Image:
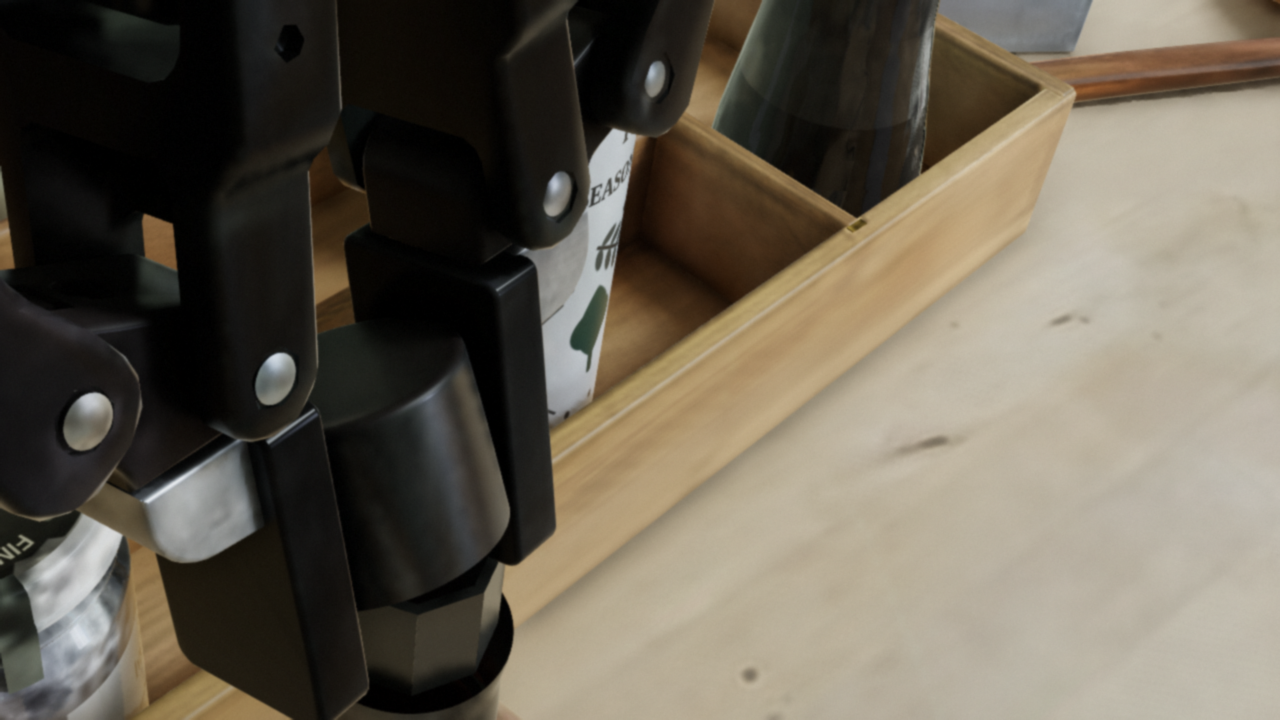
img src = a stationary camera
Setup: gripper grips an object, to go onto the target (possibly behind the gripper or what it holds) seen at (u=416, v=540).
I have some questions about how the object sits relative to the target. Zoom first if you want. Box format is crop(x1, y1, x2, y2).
crop(180, 250, 650, 720)
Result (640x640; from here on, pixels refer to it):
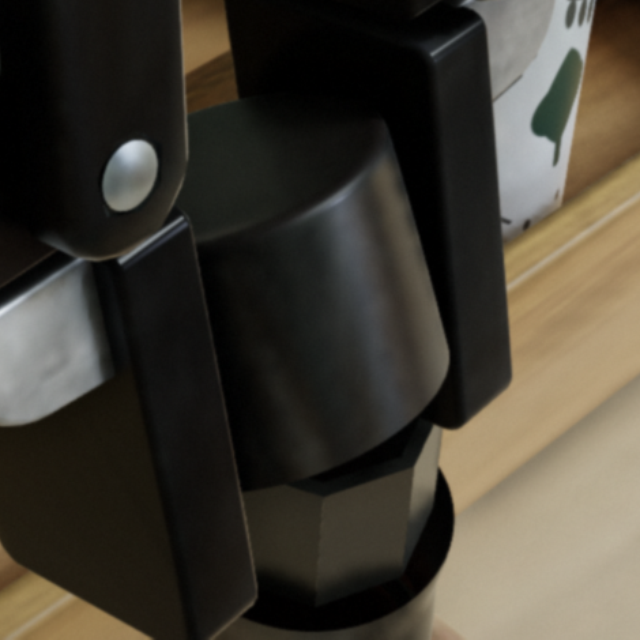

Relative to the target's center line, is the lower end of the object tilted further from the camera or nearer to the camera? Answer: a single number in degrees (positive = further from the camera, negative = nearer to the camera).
-20

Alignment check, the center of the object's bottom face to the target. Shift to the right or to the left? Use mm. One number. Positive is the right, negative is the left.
2.7

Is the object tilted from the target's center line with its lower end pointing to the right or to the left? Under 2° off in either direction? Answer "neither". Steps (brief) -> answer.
Lower end at (289, 396)
20 mm back along its center line: (211, 172)
If it were straight, that would be at (299, 217)
The difference has a component of 93.4 px to the left
At about 13.77 px/mm, that's 93.4 / 13.77 = 6.8 mm
Its top leans asin(6.8 / 20) = 20° that way, so its lower end points to the right
Answer: Right

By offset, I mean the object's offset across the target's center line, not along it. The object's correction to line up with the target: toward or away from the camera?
Away

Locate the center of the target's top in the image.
(322, 396)

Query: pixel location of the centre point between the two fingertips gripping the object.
(269, 470)

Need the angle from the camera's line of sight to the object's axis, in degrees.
62°

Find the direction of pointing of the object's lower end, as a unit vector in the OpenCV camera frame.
[0.23, 0.88, 0.42]

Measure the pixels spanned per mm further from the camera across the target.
8.9

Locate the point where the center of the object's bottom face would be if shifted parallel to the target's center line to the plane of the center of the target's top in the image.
(282, 510)
